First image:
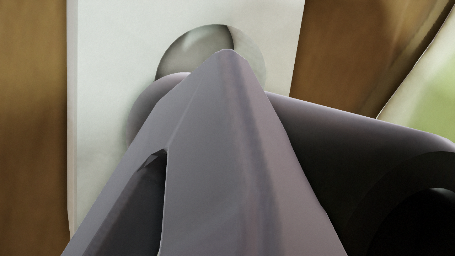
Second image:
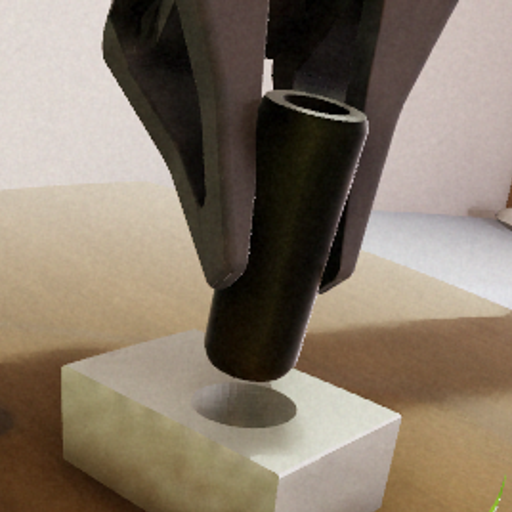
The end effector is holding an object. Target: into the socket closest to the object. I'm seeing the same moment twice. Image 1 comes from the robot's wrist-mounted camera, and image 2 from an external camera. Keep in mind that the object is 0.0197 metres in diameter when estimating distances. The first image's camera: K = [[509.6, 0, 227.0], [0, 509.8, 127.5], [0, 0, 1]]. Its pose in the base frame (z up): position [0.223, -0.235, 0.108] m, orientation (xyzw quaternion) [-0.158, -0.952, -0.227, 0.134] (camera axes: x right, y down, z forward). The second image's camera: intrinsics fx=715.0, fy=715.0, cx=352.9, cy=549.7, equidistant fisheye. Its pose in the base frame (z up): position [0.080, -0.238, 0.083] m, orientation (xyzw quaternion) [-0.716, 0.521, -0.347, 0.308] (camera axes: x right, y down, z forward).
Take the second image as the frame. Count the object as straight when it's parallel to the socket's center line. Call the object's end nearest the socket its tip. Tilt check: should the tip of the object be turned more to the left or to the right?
right
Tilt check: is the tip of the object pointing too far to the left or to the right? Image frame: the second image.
left
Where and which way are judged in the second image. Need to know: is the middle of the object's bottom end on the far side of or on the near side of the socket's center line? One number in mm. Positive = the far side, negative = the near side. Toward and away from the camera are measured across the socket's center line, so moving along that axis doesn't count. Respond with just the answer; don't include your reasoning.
9.7
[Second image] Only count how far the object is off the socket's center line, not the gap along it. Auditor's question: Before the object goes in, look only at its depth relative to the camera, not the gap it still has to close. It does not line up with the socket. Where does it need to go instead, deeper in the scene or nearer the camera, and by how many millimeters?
Nearer the camera, 9.7 mm
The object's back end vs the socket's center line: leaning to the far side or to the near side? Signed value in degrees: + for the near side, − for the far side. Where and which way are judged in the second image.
12
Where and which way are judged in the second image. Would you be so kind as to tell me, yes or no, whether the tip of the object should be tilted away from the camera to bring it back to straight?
No
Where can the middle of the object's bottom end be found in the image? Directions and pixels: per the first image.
[179, 128]
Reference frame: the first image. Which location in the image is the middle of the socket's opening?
[212, 82]
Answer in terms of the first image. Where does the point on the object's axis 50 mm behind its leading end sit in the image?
[383, 240]
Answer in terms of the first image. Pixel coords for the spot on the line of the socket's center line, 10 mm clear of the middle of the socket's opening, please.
[230, 101]
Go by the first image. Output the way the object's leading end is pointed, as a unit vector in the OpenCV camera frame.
[-0.43, -0.19, 0.88]
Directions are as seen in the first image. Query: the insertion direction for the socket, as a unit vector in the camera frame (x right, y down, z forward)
[-0.33, -0.39, 0.86]
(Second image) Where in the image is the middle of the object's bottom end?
[249, 356]
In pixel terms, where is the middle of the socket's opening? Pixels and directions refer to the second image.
[244, 403]
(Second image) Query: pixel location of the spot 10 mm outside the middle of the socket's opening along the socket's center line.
[249, 357]
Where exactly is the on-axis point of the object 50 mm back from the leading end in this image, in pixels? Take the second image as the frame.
[309, 126]
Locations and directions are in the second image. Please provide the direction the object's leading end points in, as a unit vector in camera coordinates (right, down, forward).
[-0.28, 0.65, 0.70]
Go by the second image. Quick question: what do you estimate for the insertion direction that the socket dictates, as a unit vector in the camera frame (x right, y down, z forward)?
[-0.18, 0.80, 0.57]
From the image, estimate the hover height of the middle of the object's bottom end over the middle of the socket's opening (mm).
6.6 mm
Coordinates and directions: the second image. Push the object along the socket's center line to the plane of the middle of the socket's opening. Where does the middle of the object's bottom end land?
[245, 385]
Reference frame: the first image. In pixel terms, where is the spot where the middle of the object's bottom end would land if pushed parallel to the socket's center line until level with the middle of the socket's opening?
[170, 114]
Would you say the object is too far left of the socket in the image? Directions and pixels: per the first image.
Yes
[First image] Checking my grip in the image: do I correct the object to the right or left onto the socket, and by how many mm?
Right, 8.1 mm
